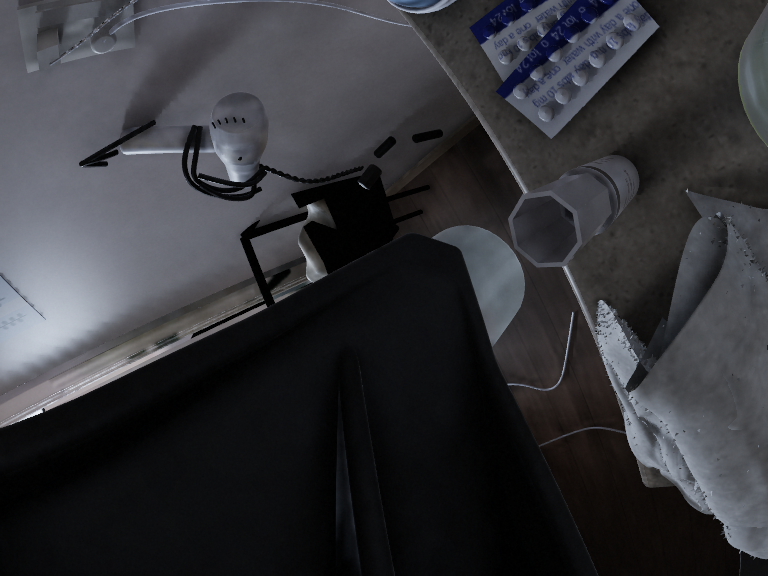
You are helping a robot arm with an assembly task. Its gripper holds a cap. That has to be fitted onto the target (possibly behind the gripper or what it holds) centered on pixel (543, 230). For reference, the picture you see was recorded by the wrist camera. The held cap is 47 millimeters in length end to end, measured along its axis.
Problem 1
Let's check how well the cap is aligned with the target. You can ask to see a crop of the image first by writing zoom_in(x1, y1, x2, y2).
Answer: zoom_in(420, 170, 630, 380)
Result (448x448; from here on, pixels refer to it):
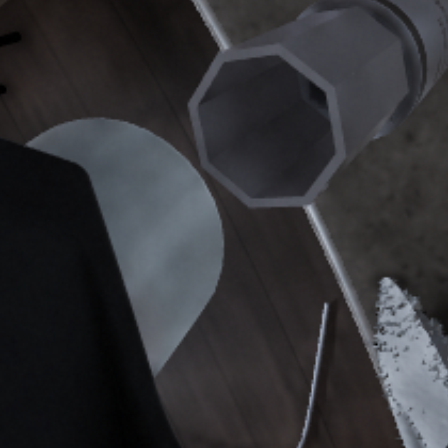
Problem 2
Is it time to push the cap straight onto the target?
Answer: Not yet. Swing the cap's rear end 7° to the left and 3° toward the top of the picture, pivoting on its leading end. Shift the cap 9.0 mm to the right and 9.6 mm toward the top of the picture. Then guide it straight on.
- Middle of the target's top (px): (264, 128)
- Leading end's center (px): (118, 224)
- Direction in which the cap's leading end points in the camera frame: [0.61, -0.44, 0.66]
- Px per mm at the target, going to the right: 6.7
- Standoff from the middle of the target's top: 23.2 mm
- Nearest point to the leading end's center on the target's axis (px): (192, 178)
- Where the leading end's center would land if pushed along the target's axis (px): (198, 170)
